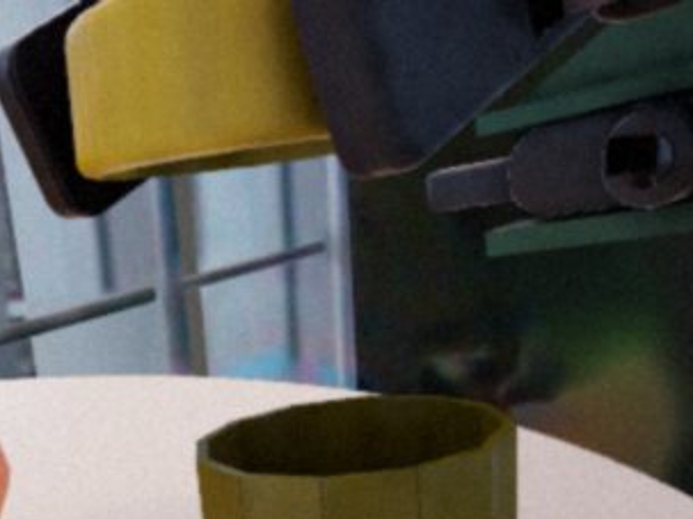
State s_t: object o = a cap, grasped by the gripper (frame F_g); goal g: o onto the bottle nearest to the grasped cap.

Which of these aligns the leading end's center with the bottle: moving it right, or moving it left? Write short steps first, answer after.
Leading end at (264,158), bottle at (345,431)
Gap along the axis ≈ 31.4 mm
Pushed straight on, it lands at (283,428)
Its miss has a component of 61.5 px left
Scale that way ≈ 8.61 px/mm
Offset = 61.5 / 8.61 = 7.1 mm
So: Right
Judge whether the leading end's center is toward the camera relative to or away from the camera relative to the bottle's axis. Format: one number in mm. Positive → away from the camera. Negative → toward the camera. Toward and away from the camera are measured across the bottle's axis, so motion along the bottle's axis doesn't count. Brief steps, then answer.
Leading end at (264,158), bottle at (345,431)
Gap along the axis ≈ 31.4 mm
Pushed straight on, it lands at (283,428)
Its miss has a component of 9.1 px away from the camera
Scale that way ≈ 2.16 px/mm
Offset = 9.1 / 2.16 = 4.2 mm
So: +4.2
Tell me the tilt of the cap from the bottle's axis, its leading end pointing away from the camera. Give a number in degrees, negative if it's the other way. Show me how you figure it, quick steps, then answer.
If it were straight, the cap would be seen about 89° from end-on
It's seen about 93° from end-on
Its tail end leans 93 - 89 = 4° away from the camera, so its leading end points toward the camera
So: -4
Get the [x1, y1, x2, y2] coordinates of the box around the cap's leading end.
[81, 125, 465, 185]
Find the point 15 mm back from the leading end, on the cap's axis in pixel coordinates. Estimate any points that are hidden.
(255,12)
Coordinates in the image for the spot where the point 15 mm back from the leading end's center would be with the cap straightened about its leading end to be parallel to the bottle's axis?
(253,11)
